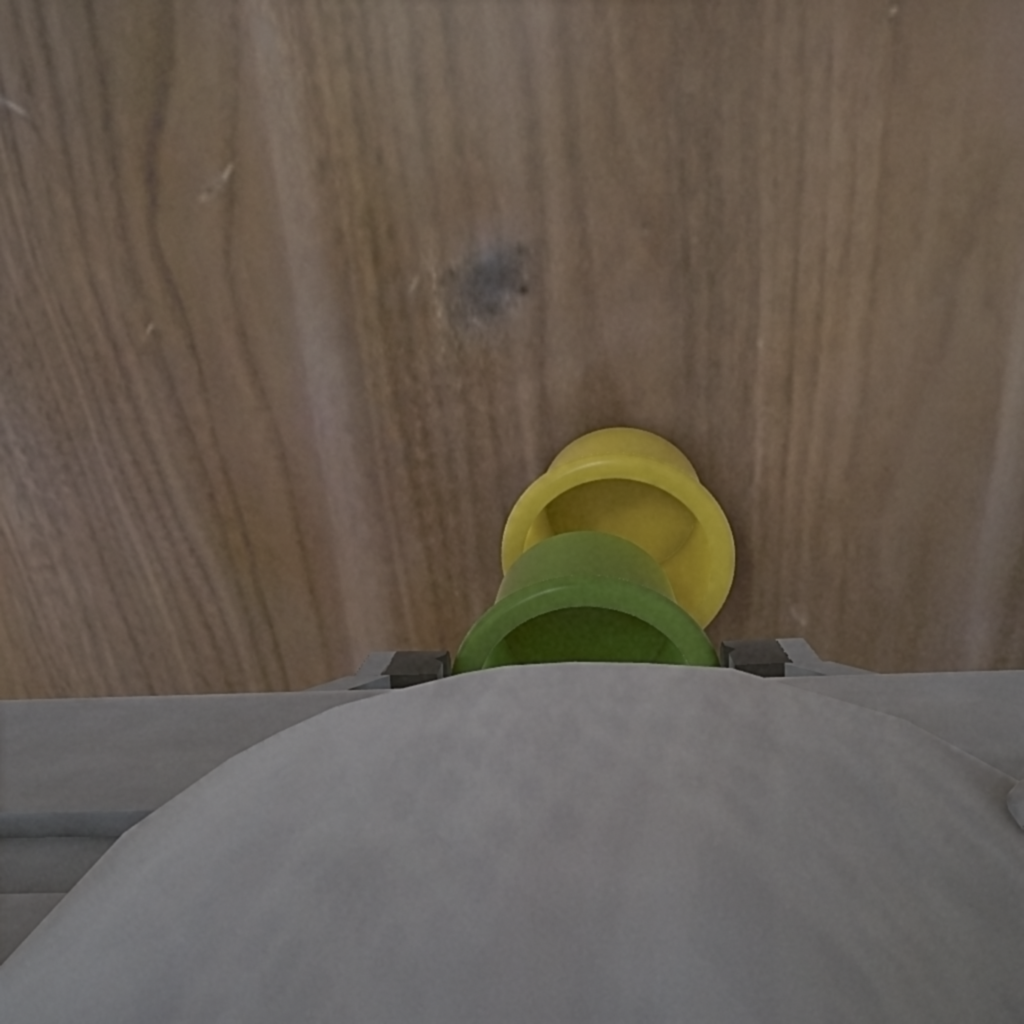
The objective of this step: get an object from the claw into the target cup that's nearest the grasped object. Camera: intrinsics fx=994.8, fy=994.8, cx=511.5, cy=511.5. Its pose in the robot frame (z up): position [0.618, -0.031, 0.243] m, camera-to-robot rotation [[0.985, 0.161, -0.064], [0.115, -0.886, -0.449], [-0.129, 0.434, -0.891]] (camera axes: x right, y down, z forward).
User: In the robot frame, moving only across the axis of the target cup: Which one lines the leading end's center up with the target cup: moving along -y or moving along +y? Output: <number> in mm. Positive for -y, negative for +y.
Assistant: -1

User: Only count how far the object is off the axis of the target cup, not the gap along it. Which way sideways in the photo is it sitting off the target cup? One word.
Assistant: left

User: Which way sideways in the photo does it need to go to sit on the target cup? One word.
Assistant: right

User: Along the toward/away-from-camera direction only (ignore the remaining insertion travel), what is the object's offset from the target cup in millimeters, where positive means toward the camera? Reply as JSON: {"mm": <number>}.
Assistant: {"mm": -1}

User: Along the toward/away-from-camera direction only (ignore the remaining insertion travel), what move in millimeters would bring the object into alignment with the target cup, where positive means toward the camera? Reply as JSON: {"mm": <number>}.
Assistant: {"mm": 1}

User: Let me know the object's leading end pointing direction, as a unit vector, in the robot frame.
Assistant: [-0.06, -0.07, -1.00]

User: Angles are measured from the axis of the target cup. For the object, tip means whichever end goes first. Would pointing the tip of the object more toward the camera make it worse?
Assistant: No

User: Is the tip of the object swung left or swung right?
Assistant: It's swung left.

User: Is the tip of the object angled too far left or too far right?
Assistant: Too far left

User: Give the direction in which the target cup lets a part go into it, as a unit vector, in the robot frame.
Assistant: [0.00, 0.00, -1.00]

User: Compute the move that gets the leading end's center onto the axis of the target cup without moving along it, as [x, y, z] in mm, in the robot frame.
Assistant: [5.8, 1.5, 0.0]
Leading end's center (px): (585, 612)
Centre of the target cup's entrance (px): (616, 565)
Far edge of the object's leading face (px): (578, 688)
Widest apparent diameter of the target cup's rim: 189 px
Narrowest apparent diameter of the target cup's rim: 163 px
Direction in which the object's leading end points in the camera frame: [0.06, -0.38, 0.92]
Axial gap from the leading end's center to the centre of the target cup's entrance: 21 mm
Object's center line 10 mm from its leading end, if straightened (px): (582, 637)
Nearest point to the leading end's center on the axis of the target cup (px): (612, 610)
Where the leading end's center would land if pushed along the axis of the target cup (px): (590, 566)
